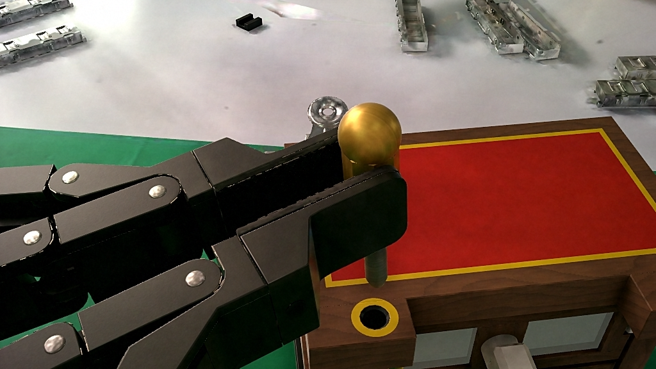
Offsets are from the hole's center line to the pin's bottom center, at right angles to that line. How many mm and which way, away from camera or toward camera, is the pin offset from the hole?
6.0 mm away from the camera.
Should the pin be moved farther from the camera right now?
No
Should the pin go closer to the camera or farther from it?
Closer
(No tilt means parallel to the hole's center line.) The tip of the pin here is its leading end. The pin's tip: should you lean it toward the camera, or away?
toward
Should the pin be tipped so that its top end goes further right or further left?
right
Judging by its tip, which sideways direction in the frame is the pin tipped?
Right
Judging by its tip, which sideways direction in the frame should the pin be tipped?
Left
